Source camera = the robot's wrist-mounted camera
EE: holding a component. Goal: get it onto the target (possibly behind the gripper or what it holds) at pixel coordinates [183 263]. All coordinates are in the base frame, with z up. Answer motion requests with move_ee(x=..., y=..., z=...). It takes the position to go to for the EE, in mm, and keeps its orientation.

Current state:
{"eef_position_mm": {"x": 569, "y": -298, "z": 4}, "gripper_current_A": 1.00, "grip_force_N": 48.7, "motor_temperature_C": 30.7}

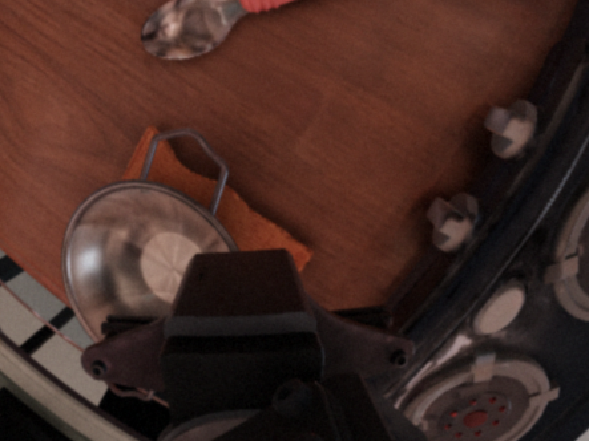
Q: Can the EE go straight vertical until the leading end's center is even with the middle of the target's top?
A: move_ee(x=569, y=-298, z=-5)
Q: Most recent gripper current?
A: 1.00 A
